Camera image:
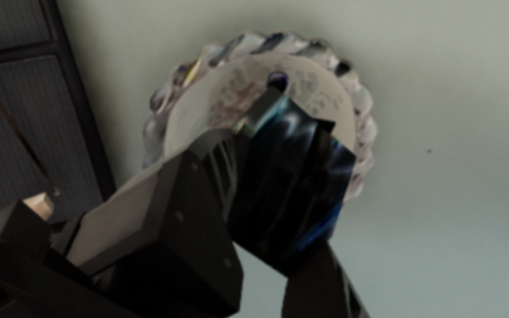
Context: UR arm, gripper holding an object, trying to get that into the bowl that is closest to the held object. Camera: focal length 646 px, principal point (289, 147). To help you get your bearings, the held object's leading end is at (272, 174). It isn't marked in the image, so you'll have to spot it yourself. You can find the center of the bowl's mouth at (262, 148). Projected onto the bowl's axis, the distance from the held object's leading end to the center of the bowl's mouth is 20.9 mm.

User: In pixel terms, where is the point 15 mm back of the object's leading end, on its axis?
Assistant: (287, 188)
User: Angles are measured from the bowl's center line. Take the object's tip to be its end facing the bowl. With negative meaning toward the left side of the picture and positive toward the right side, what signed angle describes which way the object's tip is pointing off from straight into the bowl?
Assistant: -13°
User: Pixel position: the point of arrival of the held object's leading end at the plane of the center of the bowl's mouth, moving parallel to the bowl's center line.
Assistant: (265, 148)
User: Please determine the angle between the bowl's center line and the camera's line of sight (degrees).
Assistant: 27°
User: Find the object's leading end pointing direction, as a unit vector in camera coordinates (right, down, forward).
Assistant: [-0.34, -0.26, 0.90]
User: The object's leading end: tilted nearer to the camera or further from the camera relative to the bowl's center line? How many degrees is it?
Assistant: further, 7°
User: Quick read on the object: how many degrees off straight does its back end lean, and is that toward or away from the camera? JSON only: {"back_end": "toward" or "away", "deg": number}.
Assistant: {"back_end": "toward", "deg": 7}
